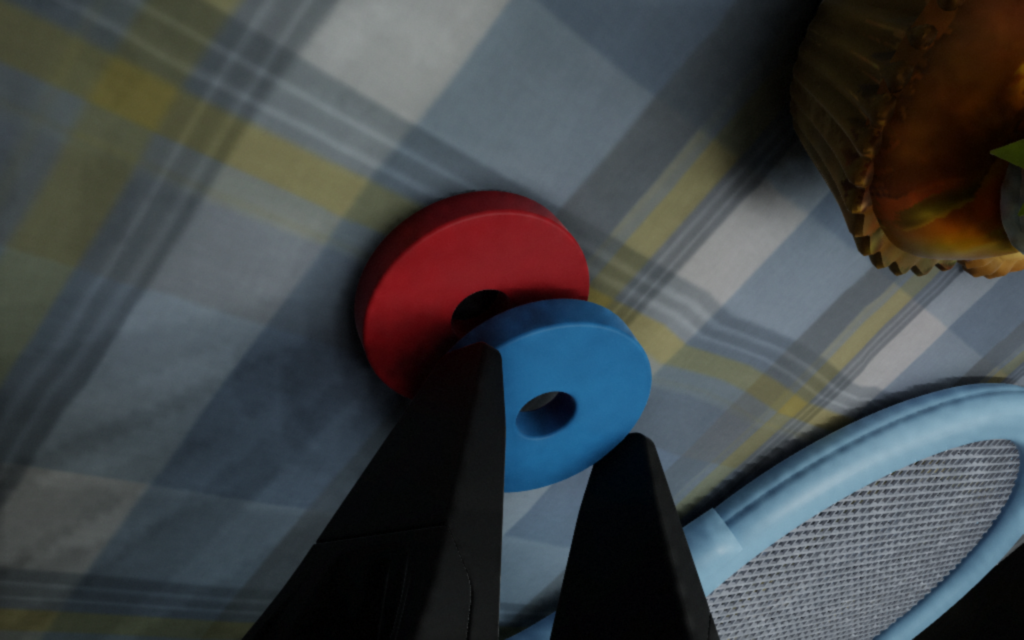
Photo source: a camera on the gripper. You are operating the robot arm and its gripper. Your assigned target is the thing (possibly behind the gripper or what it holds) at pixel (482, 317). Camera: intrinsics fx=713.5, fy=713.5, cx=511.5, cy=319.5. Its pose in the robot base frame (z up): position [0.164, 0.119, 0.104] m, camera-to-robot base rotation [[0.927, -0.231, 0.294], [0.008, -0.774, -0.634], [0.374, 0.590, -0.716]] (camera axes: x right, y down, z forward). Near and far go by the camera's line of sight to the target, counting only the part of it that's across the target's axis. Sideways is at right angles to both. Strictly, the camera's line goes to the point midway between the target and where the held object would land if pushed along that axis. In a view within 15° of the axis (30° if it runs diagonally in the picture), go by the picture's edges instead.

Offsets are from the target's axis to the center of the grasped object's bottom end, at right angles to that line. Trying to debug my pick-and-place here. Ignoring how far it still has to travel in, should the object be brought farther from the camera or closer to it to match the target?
Closer
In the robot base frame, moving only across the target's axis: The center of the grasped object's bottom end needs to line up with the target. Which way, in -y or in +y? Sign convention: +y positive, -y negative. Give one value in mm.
+16
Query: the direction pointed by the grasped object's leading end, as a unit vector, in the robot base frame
[0.06, 0.01, -1.00]
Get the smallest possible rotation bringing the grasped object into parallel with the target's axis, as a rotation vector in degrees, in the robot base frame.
[0, 4, 0]
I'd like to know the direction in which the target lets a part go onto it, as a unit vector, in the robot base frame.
[0.00, 0.00, -1.00]
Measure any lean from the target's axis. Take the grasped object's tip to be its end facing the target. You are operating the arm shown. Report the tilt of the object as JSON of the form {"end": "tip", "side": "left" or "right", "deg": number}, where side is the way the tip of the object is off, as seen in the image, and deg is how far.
{"end": "tip", "side": "right", "deg": 3.4}
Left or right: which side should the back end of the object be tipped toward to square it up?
Right
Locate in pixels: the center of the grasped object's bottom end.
(532, 387)
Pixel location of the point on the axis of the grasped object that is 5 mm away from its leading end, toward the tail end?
(541, 405)
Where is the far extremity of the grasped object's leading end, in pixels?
(566, 445)
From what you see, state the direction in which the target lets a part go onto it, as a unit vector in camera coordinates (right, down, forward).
[-0.37, -0.59, 0.72]
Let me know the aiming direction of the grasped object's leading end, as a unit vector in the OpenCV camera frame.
[-0.32, -0.61, 0.73]
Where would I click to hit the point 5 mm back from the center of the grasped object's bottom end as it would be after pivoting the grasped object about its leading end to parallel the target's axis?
(542, 405)
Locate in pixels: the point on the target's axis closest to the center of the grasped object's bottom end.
(492, 334)
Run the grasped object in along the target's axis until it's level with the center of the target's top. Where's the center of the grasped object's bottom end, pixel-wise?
(522, 371)
